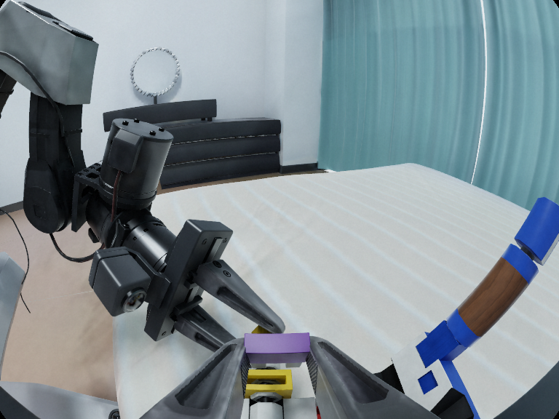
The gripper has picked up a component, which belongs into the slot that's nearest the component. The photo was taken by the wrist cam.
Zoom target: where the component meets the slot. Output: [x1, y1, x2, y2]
[200, 279, 340, 419]
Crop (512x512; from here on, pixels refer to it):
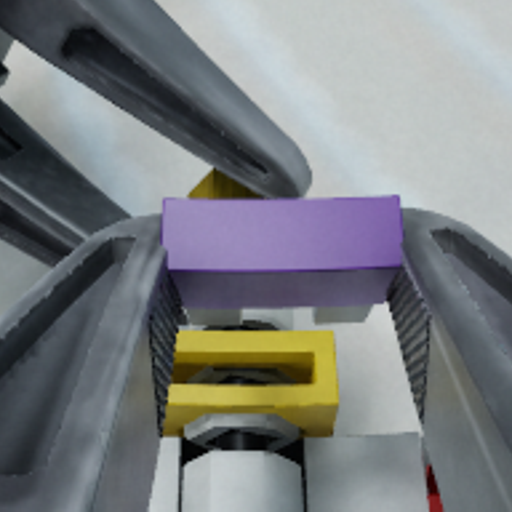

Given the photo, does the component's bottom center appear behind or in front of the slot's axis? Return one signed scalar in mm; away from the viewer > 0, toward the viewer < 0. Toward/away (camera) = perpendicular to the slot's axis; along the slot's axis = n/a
-4

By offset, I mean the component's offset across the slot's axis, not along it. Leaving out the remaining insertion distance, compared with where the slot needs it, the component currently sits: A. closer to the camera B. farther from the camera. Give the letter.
A

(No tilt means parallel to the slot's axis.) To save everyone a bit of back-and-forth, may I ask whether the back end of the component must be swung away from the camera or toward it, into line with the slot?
Away

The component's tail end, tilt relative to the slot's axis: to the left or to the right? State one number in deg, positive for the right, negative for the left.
-0.5
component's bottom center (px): (277, 317)
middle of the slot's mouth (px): (240, 369)
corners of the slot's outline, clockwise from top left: (167, 351), (314, 352), (316, 384), (165, 383)
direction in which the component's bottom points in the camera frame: [-0.03, 0.76, 0.65]
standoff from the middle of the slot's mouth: 27 mm
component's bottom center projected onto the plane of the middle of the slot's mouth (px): (274, 388)
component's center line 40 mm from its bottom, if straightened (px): (284, 150)
